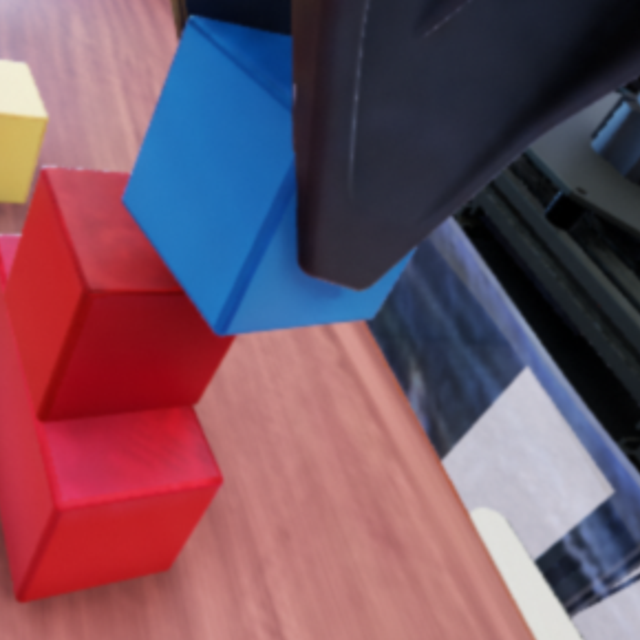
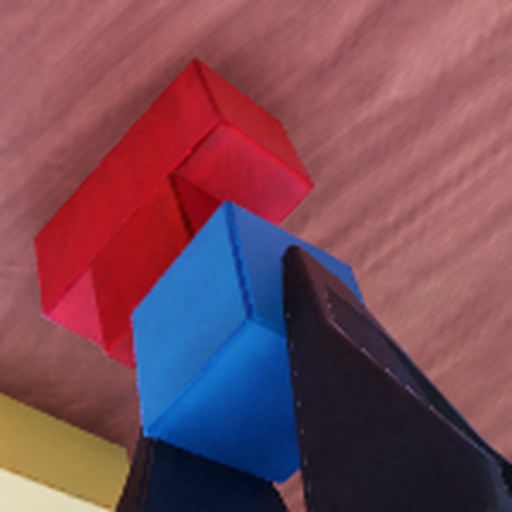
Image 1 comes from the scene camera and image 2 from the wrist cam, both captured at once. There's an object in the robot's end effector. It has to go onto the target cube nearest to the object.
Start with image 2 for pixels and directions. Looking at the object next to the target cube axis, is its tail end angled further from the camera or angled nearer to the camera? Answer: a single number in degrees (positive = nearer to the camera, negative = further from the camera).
-1
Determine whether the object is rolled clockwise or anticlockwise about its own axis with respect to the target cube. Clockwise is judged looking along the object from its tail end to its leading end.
Anticlockwise
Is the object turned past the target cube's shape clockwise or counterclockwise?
counterclockwise
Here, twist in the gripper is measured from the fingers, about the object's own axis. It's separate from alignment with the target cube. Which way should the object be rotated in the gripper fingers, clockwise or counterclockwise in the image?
Clockwise
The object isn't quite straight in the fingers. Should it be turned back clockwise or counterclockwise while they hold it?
It should be turned back clockwise, 6 degrees.
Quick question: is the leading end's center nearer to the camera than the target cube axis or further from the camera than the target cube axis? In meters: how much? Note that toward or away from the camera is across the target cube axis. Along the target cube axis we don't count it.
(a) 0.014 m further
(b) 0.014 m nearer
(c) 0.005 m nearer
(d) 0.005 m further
b
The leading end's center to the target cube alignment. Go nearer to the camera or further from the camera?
Further
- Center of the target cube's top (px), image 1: (151, 226)
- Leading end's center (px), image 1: (244, 261)
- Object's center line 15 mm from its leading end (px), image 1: (285, 173)
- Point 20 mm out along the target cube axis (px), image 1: (194, 119)
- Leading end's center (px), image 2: (240, 289)
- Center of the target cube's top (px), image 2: (209, 337)
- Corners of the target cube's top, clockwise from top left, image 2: (201, 249), (314, 318), (216, 412), (100, 355)
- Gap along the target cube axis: 0.007 m
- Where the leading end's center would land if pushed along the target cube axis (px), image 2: (232, 267)
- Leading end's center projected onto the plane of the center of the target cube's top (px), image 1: (227, 293)
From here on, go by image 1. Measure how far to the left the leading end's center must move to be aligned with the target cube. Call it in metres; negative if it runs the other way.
0.015
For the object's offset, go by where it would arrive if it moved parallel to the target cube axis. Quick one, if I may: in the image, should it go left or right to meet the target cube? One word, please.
left
